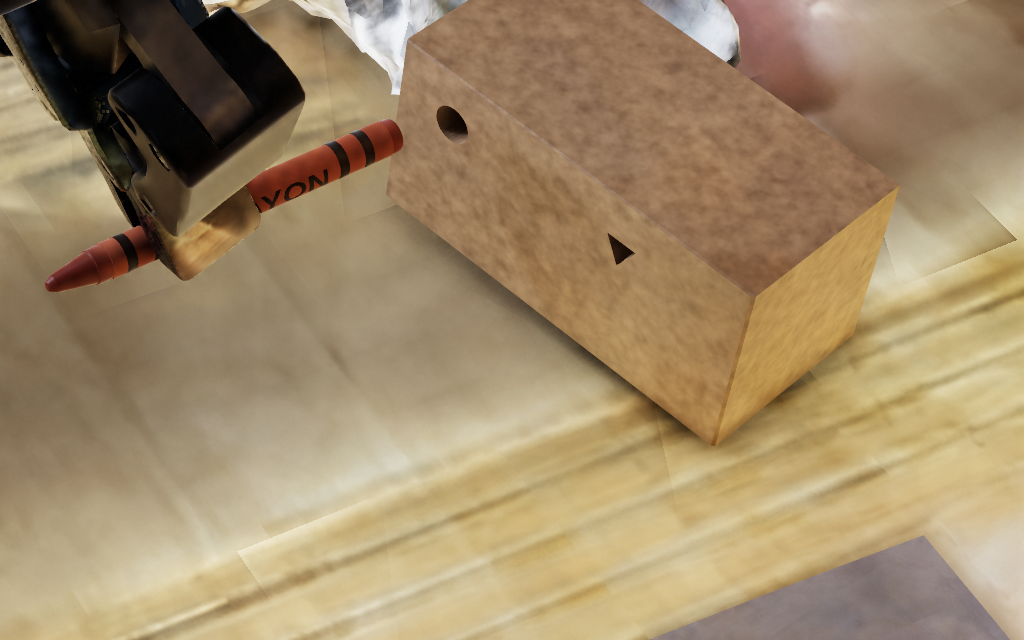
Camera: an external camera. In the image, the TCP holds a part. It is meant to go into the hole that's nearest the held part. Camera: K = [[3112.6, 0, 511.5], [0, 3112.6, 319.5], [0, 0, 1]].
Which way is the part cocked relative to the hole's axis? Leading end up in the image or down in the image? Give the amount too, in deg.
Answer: 9° down
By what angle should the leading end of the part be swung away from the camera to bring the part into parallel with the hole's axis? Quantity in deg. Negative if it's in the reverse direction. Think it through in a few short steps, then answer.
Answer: If it were straight, the part would be seen about 56° from end-on
It's seen about 62° from end-on
Its back end leans 62 - 56 = 6° away from the camera, so its leading end points toward the camera
Answer: 6
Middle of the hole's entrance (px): [452, 124]
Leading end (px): [394, 134]
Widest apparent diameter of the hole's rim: 43 px
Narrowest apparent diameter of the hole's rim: 24 px
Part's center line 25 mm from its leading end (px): [297, 176]
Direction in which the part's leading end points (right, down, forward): [0.79, -0.39, 0.47]
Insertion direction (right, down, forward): [0.67, -0.49, 0.55]
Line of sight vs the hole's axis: 55°
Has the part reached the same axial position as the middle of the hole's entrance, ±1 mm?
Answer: No
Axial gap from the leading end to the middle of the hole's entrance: 14.9 mm
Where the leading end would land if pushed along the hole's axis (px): [442, 102]
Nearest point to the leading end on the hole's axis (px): [404, 156]
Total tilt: 10°
